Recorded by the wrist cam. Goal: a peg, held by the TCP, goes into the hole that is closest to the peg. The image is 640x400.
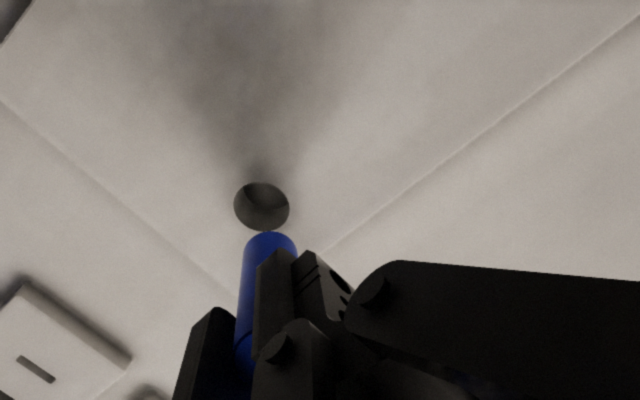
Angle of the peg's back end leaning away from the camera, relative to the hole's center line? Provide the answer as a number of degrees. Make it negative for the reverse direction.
-11
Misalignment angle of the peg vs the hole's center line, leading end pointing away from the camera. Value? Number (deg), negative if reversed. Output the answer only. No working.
+11
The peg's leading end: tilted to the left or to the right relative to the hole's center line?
left
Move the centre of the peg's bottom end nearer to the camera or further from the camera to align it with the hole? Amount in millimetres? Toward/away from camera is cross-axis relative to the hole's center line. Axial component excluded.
8 mm nearer
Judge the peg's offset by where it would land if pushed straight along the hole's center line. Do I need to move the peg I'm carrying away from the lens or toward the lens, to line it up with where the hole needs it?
I need to move it toward the lens.
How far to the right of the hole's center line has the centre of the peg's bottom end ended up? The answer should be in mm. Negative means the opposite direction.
+7
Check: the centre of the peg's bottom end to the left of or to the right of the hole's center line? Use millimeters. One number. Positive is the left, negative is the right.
-7
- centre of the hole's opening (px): (261,207)
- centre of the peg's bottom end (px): (270,255)
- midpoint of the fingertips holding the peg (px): (268,326)
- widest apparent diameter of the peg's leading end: 55 px
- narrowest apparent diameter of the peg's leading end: 49 px
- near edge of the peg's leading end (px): (277,231)
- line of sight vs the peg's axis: 26°
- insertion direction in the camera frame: [0.08, -0.47, 0.88]
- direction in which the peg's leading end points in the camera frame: [-0.09, -0.34, 0.94]
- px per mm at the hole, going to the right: 3.4
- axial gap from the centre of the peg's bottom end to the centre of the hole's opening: 11 mm
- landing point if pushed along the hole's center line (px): (276,234)
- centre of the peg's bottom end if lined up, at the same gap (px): (254,227)
